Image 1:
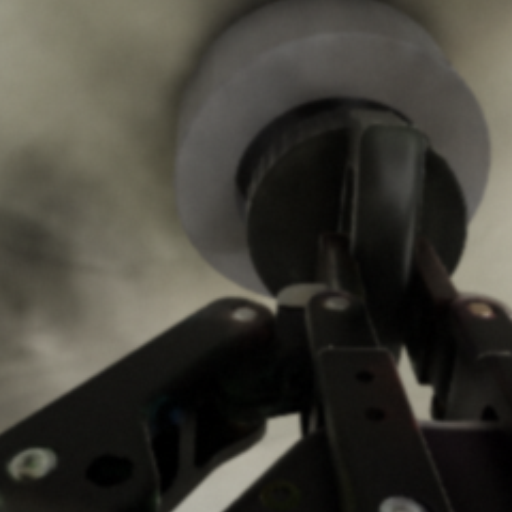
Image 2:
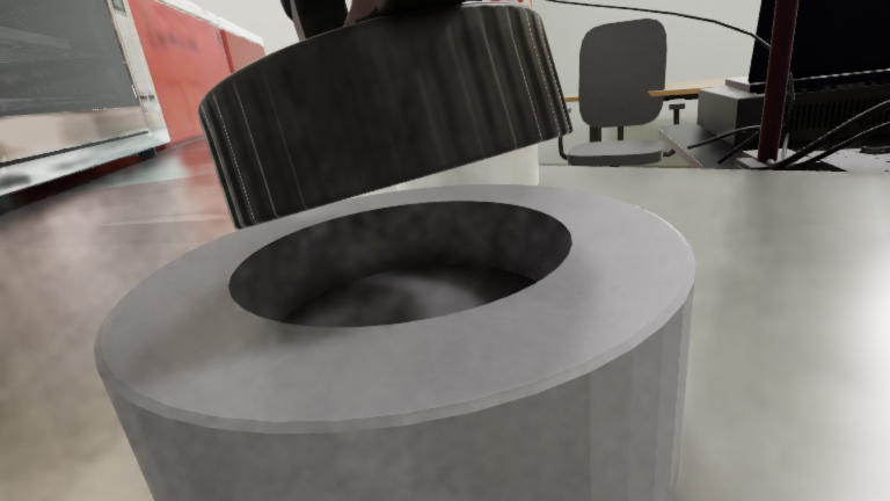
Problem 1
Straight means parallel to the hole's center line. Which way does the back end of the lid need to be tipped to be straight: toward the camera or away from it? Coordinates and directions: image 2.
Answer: The back end needs to be tipped toward the camera.

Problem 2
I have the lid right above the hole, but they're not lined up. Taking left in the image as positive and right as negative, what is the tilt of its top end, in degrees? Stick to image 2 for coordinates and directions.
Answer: 8°

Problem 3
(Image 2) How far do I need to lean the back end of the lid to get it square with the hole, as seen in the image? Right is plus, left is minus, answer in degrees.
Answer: 8°

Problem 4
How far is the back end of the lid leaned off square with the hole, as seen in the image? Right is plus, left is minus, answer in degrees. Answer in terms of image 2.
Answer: -8°

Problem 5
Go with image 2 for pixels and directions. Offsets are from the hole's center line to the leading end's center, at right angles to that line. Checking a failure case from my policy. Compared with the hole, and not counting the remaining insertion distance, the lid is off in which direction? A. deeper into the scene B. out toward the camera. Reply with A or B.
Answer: A

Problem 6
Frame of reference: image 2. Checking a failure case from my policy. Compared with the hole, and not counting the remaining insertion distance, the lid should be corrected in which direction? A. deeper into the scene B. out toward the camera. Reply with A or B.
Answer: B

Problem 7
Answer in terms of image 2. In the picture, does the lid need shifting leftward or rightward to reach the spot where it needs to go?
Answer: It needs shifting leftward.

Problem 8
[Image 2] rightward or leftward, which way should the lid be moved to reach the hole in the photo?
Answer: leftward
